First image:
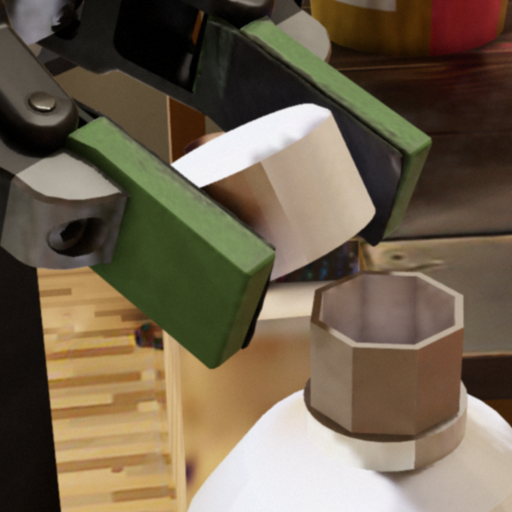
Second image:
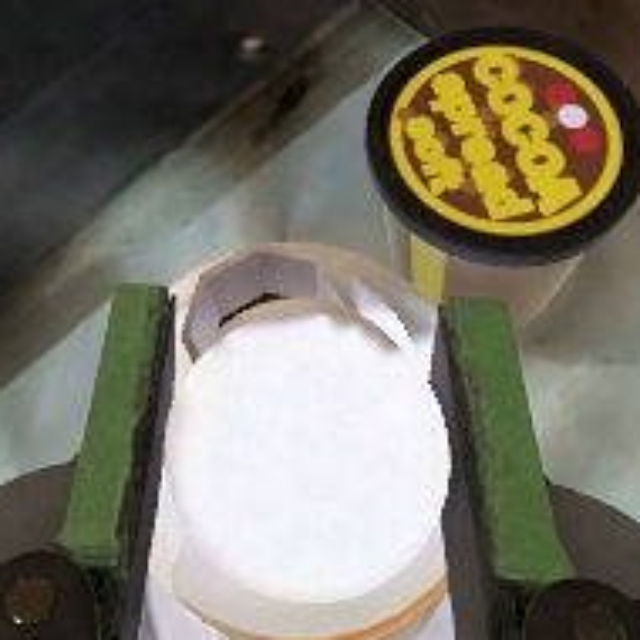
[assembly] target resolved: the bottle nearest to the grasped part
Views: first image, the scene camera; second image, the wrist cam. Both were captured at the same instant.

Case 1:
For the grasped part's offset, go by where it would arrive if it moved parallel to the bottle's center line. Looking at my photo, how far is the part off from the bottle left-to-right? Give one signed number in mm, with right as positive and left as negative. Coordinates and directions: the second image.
+2 mm
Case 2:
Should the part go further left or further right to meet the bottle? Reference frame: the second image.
left
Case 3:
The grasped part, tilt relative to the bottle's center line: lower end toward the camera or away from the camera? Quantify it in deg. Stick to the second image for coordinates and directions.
27.9° away
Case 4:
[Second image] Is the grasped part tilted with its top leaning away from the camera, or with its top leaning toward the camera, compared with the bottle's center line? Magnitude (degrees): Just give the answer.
27.9° toward
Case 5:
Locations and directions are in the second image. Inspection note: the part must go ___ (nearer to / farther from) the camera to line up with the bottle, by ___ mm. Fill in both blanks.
Farther from, 18 mm
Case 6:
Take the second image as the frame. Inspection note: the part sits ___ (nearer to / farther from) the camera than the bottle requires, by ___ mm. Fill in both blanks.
Nearer to, 18 mm
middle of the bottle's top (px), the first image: (387, 308)
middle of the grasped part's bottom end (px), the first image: (287, 249)
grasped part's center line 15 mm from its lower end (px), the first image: (249, 170)
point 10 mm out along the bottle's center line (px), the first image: (389, 256)
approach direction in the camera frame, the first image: [0.00, 0.86, 0.50]
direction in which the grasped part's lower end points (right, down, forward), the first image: [0.41, 0.87, 0.26]
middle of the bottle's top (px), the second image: (268, 322)
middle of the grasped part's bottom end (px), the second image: (302, 420)
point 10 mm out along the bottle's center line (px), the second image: (262, 297)
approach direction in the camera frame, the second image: [0.14, 0.53, 0.83]
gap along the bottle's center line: 8 mm
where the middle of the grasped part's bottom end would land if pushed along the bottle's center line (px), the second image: (305, 436)
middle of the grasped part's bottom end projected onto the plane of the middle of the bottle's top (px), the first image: (287, 291)
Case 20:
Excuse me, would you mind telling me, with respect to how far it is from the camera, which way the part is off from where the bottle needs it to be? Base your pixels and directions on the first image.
Too far from the camera
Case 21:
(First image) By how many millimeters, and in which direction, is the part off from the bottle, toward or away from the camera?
5 mm away from the camera
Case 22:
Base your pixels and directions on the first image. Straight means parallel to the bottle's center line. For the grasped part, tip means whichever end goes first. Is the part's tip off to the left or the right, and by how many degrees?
The right, 24.7°
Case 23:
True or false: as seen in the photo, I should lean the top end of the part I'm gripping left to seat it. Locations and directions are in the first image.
False
